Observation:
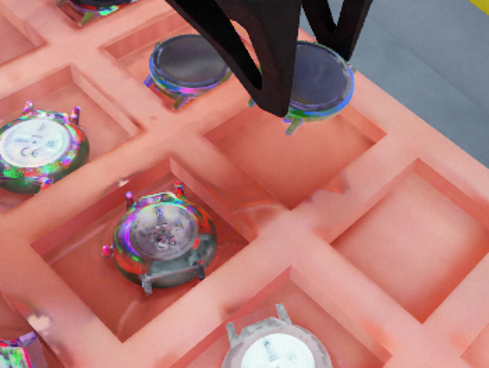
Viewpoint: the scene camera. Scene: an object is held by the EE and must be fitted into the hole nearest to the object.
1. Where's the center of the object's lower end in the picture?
[303, 90]
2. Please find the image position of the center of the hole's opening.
[298, 134]
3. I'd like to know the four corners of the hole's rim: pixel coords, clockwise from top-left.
[201, 135], [304, 70], [388, 134], [290, 211]
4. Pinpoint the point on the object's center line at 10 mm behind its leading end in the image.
[307, 76]
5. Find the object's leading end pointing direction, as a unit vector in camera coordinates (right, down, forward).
[-0.27, 0.55, 0.79]
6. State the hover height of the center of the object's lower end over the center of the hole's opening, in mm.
31.8
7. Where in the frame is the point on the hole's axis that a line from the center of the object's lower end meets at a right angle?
[303, 89]
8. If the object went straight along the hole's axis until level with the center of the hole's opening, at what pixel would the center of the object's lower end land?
[298, 136]
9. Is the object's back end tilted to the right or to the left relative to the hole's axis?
Right
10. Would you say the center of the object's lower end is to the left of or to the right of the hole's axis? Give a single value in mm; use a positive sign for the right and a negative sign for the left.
0.3
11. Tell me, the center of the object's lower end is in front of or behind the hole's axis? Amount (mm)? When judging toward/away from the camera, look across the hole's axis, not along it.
0.8 mm in front
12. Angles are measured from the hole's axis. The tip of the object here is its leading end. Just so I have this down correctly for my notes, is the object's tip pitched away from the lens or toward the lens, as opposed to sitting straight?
Away
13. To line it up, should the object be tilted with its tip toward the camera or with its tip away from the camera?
Tilt it 5° with its tip toward the camera.
